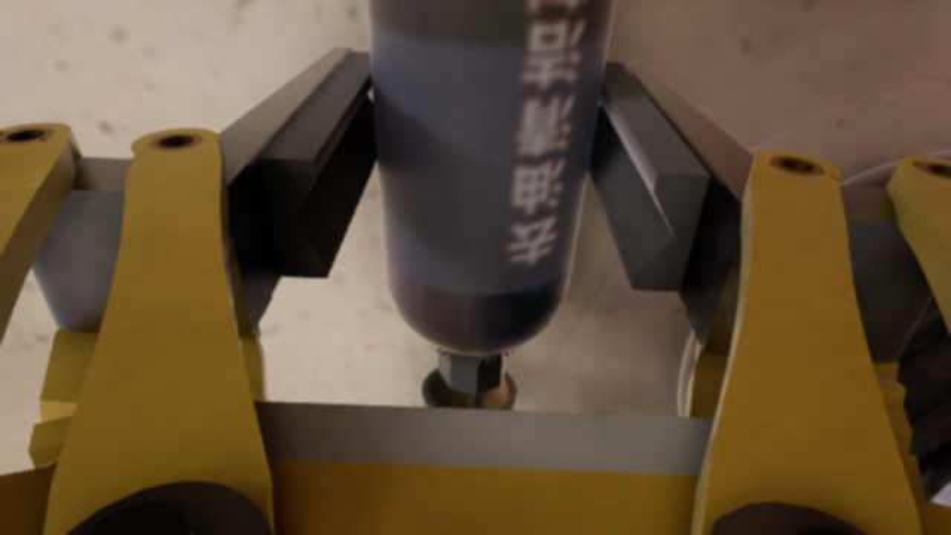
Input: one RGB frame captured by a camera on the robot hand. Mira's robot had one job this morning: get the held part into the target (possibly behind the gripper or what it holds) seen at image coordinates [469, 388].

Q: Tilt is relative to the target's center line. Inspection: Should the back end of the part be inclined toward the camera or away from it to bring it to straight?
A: The back end should be inclined 8° away from the camera.
